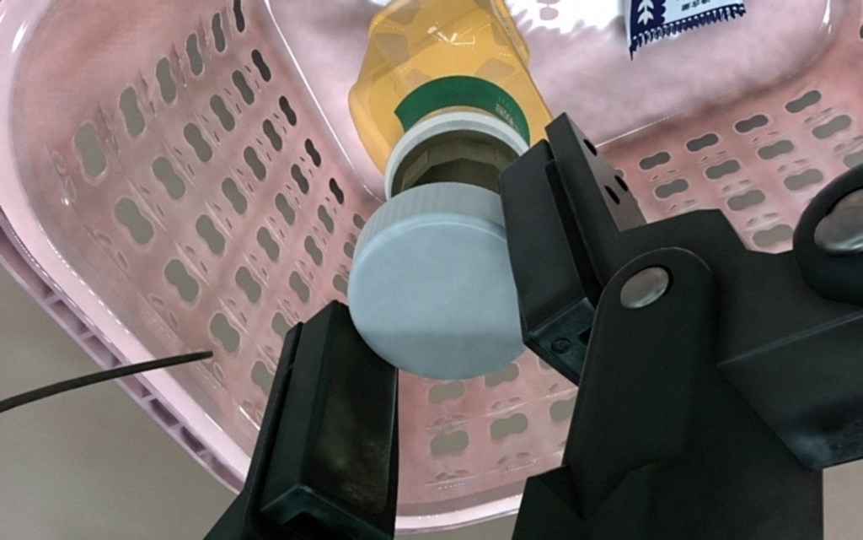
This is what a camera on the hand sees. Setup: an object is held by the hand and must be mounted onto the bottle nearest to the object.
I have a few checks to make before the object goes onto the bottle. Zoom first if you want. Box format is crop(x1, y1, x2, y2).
crop(210, 0, 680, 470)
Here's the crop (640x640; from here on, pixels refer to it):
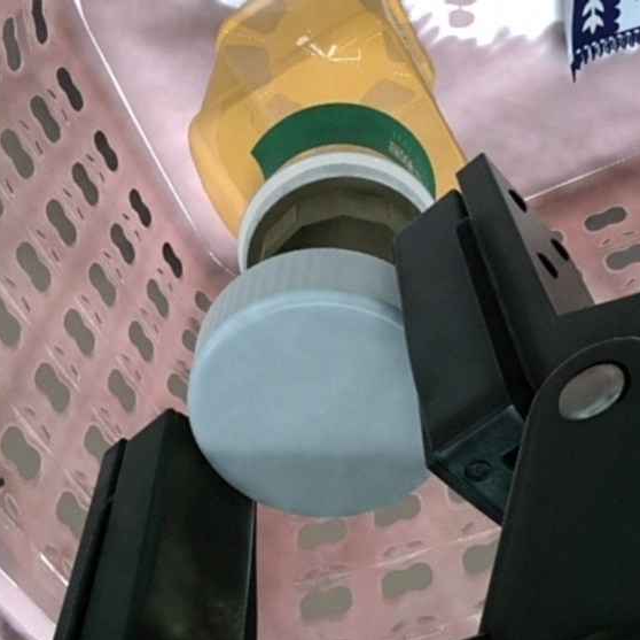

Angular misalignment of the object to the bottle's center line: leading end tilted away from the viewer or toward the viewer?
away

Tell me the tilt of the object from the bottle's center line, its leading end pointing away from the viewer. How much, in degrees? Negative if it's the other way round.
4

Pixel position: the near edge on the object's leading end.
[317, 247]

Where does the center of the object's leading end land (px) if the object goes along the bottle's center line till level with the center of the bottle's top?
[320, 250]

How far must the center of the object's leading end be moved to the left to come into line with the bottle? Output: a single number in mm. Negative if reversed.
-3.9

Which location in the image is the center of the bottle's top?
[344, 289]

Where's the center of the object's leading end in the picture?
[325, 367]

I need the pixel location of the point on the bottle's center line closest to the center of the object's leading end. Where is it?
[354, 411]

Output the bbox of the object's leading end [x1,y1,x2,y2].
[196, 247, 457, 471]

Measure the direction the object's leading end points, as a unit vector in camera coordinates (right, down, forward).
[0.06, -0.52, 0.85]

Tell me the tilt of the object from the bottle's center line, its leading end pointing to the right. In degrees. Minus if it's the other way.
4

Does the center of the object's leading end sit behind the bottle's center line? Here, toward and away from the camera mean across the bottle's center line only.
no

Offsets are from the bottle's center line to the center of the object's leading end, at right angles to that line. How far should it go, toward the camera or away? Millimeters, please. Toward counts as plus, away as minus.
-8.5 mm

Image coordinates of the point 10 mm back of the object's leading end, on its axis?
[322, 404]
